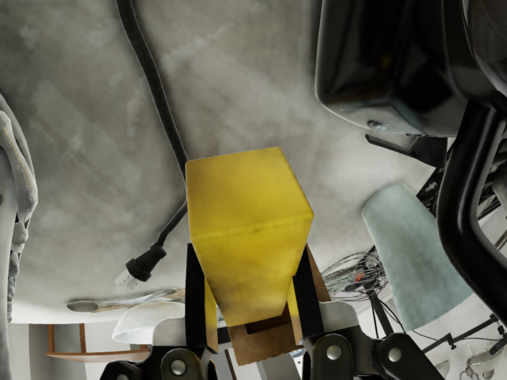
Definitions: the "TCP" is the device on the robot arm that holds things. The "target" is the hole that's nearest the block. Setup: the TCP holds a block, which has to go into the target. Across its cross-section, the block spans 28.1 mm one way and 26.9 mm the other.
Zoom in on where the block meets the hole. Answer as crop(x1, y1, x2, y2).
crop(80, 120, 340, 380)
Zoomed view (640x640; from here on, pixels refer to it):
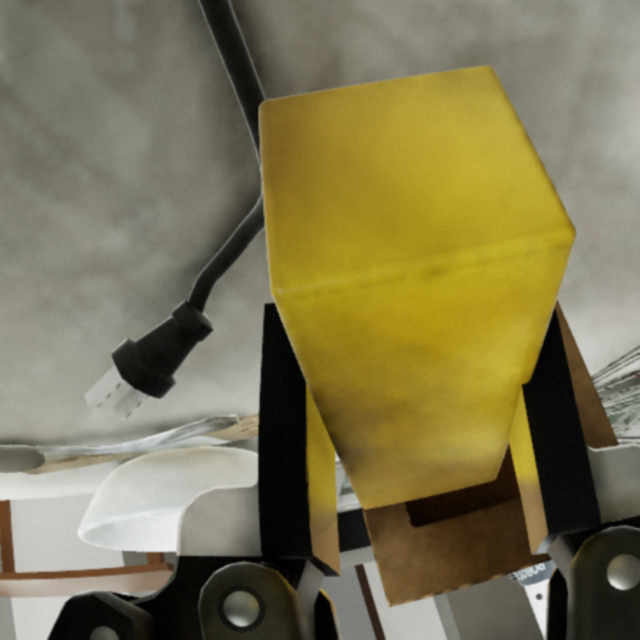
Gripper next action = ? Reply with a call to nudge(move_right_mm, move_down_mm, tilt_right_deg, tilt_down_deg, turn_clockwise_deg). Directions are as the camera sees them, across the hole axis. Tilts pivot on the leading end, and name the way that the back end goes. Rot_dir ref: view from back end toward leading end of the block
nudge(10.0, 0.0, -1, 5, -2)
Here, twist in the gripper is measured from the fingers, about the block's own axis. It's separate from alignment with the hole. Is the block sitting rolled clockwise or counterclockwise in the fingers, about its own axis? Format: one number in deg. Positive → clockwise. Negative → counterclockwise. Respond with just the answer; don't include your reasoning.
-8
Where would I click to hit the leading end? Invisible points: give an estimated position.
[415, 438]
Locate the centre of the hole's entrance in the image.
[462, 446]
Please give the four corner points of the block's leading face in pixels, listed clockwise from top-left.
[339, 394], [463, 369], [497, 480], [362, 511]
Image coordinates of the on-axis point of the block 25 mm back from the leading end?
[412, 391]
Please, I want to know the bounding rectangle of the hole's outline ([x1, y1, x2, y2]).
[376, 368, 550, 528]
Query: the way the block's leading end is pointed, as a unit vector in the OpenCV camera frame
[0.00, 0.69, 0.72]
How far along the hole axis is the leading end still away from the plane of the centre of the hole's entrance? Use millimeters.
Hard to tell from nearly end-on: probably 4 to 19 mm. A look from the side would settle it.
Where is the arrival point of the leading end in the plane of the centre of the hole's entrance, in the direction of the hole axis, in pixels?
[416, 446]
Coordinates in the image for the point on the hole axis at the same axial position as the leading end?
[463, 437]
